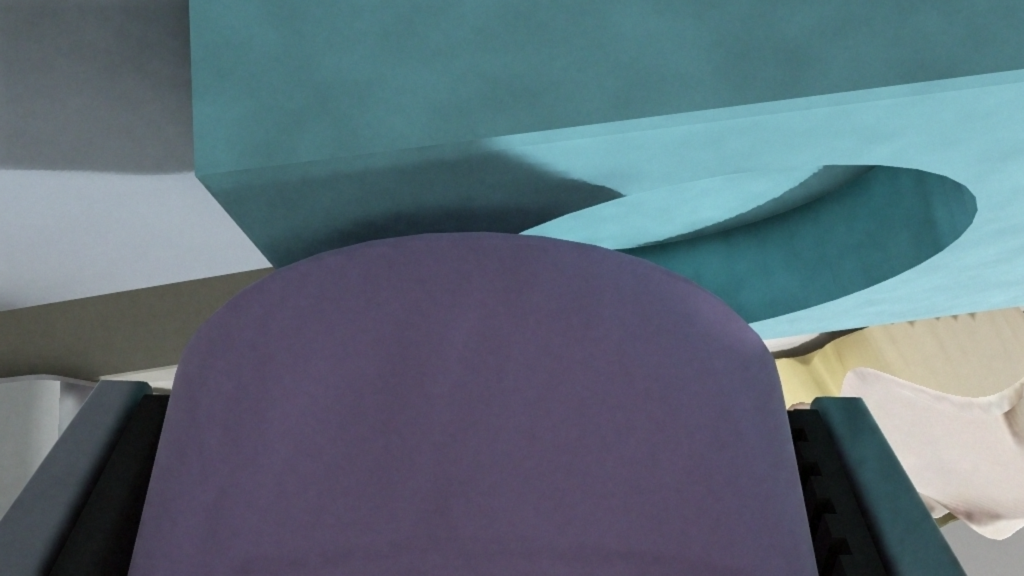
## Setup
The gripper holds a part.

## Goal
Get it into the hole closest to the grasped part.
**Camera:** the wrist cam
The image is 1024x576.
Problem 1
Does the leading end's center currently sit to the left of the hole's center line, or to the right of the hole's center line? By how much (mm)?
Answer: 24 mm left
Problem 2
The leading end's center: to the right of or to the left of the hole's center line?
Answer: left
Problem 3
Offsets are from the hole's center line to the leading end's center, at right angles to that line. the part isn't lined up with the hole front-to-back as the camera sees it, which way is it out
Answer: forward, toward the camera
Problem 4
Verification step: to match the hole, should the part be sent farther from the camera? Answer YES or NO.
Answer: YES
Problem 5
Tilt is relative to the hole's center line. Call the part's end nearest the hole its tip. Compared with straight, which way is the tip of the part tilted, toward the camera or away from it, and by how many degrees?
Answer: Away from the camera, 19°
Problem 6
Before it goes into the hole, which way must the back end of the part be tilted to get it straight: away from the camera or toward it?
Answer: The back end must be tilted 19° away from the camera.
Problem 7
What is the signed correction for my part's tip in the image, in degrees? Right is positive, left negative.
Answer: -5°
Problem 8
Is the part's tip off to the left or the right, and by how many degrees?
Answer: The right, 5°
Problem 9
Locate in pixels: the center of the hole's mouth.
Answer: (694, 278)
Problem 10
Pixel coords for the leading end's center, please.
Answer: (480, 406)
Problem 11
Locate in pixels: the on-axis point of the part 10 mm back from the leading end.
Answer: (479, 504)
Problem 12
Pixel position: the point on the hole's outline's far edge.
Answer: (680, 336)
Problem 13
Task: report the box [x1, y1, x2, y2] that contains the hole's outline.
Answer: [435, 165, 975, 346]
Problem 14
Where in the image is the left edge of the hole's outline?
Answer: (439, 318)
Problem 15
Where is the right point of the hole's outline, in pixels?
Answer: (961, 235)
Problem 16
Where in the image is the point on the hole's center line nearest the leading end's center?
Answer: (716, 388)
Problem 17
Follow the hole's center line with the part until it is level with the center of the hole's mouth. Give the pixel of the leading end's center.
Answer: (466, 286)
